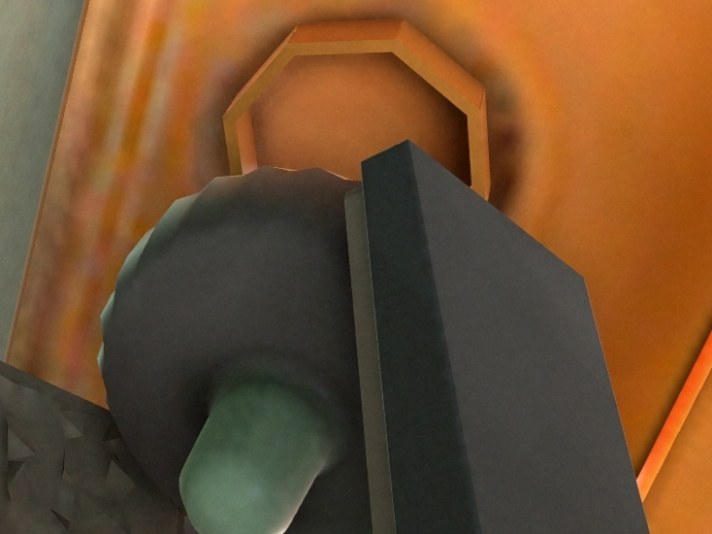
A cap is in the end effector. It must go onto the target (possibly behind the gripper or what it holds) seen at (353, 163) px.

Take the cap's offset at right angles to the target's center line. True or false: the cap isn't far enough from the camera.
False
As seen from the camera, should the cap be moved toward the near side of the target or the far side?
near
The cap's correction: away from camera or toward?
Toward the camera.
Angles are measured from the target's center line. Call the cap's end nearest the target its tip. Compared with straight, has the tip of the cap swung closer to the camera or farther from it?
closer
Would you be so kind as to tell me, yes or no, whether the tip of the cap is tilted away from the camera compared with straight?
No
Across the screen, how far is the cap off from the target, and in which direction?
2.6 mm to the right
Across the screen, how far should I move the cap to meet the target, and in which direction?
2.6 mm to the left
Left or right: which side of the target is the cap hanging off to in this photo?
right
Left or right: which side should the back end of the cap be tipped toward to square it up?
Right
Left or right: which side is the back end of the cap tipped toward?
Left
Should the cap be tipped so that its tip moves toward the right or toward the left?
Its tip should move toward the left.
